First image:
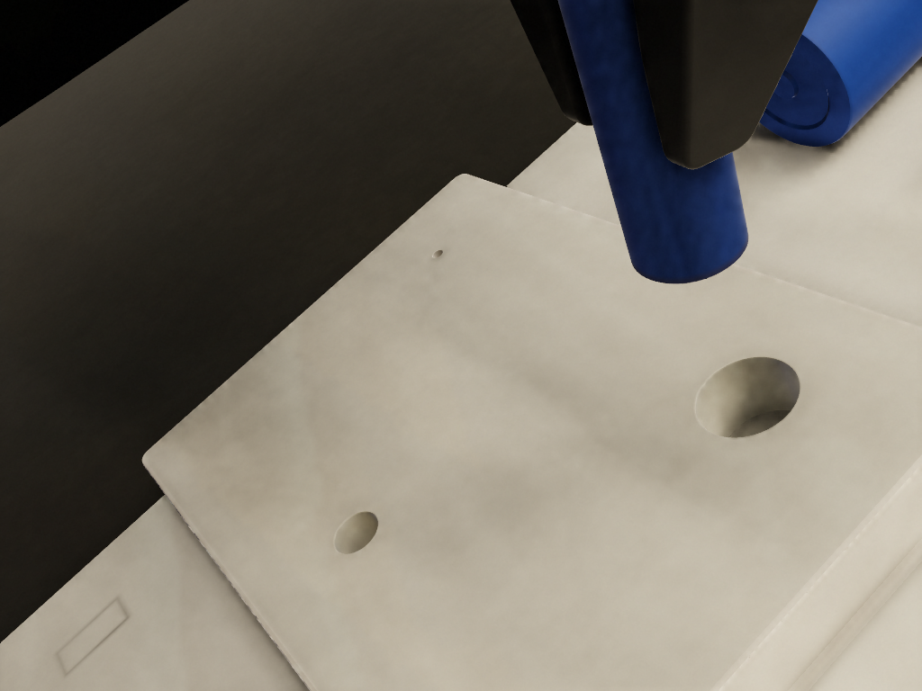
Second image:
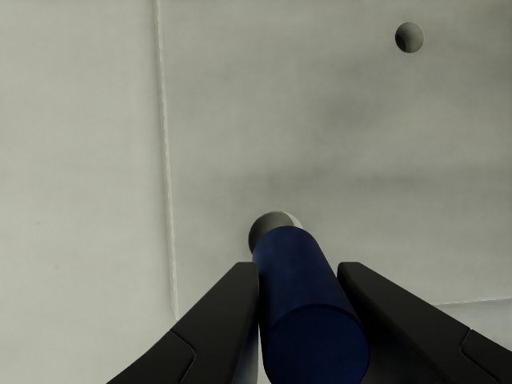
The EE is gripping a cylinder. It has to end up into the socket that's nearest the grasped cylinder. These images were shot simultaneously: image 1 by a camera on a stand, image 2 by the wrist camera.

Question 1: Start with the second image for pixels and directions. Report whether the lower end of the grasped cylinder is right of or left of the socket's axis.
Left
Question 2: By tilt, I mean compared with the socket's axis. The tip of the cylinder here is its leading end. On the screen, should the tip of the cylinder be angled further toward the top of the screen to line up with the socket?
No
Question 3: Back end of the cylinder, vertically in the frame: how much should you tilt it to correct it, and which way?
8°, up
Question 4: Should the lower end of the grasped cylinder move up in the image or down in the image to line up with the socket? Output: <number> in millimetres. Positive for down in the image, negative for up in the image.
-0.3
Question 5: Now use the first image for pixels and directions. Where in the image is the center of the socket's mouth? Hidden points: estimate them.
[746, 395]
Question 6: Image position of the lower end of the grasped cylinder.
[689, 248]
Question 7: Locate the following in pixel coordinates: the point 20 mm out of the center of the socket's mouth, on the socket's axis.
[704, 308]
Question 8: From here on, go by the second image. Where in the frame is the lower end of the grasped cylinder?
[286, 258]
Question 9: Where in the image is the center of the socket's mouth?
[276, 239]
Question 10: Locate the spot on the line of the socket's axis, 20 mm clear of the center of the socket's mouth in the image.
[289, 249]
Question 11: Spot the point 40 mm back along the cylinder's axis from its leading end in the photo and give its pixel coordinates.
[309, 330]
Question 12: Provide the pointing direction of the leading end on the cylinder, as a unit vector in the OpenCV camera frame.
[-0.04, -0.18, 0.98]
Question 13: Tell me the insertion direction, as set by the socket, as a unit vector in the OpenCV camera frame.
[-0.12, -0.04, 0.99]
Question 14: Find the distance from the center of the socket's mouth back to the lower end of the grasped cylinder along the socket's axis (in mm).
33.2 mm
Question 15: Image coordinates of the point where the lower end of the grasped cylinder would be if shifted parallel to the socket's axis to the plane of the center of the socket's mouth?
[266, 240]
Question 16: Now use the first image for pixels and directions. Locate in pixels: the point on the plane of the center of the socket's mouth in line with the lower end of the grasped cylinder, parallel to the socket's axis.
[760, 401]
